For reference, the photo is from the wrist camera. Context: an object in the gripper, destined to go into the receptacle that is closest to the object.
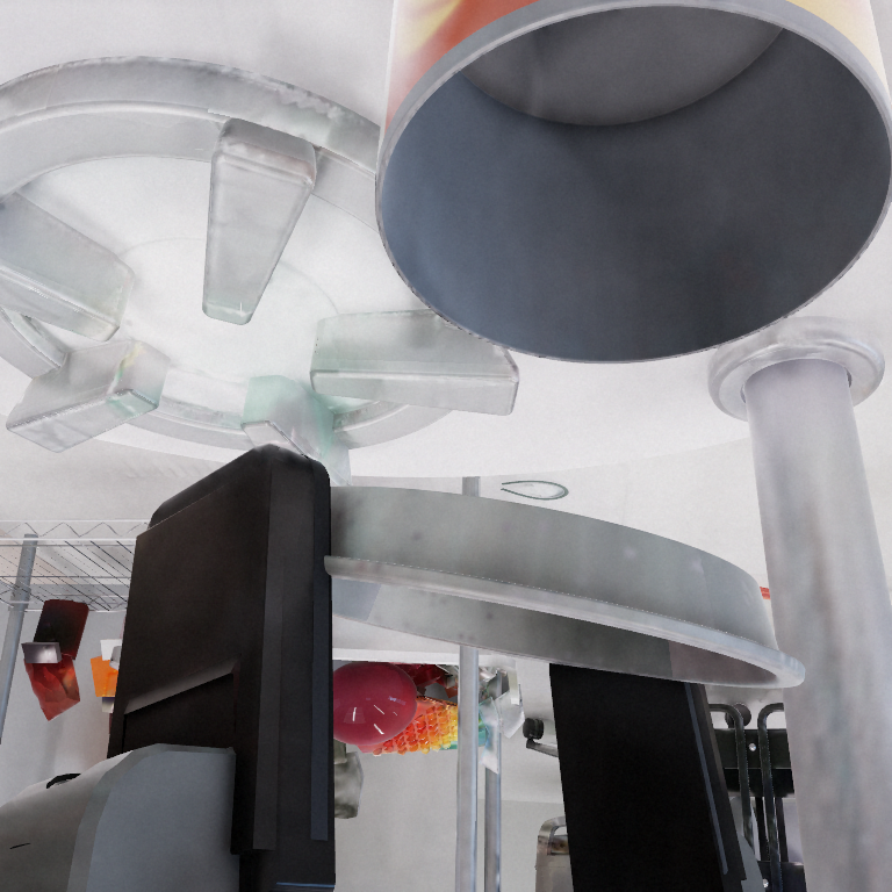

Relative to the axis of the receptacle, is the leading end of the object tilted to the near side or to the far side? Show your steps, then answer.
If it were straight, the object would be seen about 69° from end-on
It's seen about 80° from end-on
Its tail end leans 80 - 69 = 11° to the far side, so its leading end points to the near side
So: Near side

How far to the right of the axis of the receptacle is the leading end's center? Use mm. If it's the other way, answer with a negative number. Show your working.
Leading end at (509, 554), receptacle at (623, 226)
Gap along the axis ≈ 39.3 mm
Pushed straight in, it lands at (517, 289)
Its miss has a component of 105.5 px left
Scale that way ≈ 7.65 px/mm
Offset = 105.5 / 7.65 = 13.8 mm
So: -13.8

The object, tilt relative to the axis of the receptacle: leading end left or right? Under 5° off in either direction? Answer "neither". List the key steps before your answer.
Leading end at (509, 554)
10 mm back along its center line: (495, 639)
If it were straight, that would be at (507, 638)
The difference has a component of 13.1 px left
At about 8.77 px/mm, that's 13.1 / 8.77 = 1.5 mm
Its tail end leans asin(1.5 / 10) = 9° that way, so its leading end points right
So: Right

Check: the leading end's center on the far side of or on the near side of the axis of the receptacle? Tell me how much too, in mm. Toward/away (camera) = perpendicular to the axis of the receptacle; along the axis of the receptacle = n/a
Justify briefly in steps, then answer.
Leading end at (509, 554), receptacle at (623, 226)
Gap along the axis ≈ 39.3 mm
Pushed straight in, it lands at (517, 289)
Its miss has a component of 59.7 px to the far side
Scale that way ≈ 4.98 px/mm
Offset = 59.7 / 4.98 = 12.0 mm
So: Far side, 12.0 mm

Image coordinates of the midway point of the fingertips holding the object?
(459, 531)

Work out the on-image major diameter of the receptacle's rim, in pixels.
509 px

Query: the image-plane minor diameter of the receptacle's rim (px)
348 px

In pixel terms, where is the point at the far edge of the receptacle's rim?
(612, 361)

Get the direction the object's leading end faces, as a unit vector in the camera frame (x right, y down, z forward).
[0.18, -0.94, 0.27]

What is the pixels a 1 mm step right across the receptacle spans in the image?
8.1

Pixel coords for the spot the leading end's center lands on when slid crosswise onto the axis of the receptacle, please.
(635, 514)

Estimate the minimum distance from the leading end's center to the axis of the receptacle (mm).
18.3 mm
